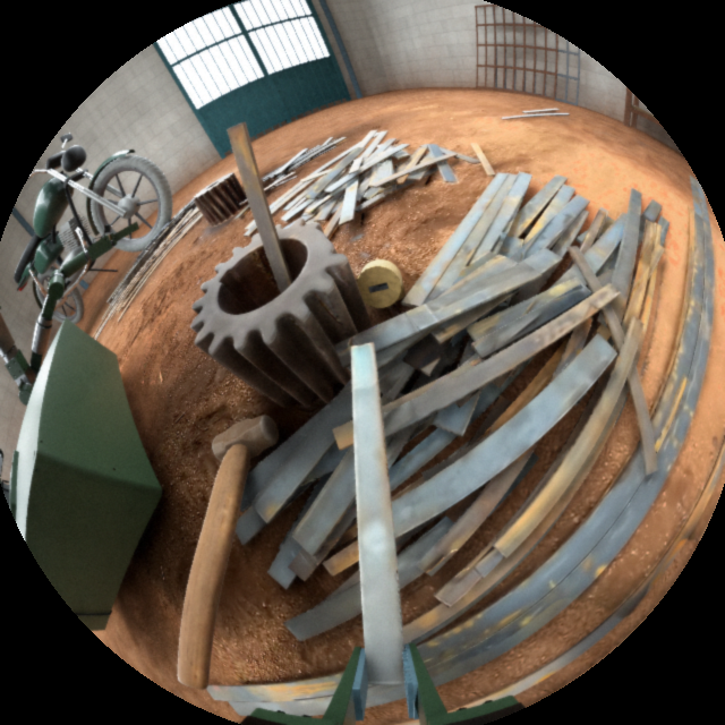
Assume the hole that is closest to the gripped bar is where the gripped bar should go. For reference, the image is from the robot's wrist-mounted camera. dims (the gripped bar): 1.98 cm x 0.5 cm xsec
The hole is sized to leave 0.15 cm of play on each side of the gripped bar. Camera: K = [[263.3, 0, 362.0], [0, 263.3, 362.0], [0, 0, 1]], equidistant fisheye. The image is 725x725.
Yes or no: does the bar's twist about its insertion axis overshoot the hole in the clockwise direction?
Yes
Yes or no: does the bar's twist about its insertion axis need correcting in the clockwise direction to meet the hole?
No
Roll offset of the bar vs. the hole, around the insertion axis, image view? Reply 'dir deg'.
cw 7.6
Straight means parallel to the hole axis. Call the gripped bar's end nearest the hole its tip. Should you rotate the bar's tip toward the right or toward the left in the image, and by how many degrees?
Toward the right, 13.8°
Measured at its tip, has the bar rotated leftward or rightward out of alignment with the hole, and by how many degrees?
Leftward, 13.8°
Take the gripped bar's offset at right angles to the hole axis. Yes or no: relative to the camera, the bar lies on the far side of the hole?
Yes
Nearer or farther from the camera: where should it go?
nearer
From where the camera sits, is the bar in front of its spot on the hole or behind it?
behind
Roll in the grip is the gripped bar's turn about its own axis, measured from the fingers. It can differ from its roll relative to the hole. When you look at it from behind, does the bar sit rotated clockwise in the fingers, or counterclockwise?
counterclockwise
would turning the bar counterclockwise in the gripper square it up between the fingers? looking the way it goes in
no
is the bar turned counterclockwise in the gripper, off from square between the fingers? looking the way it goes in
yes
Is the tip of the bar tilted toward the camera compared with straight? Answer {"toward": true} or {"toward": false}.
{"toward": true}
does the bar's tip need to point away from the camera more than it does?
yes
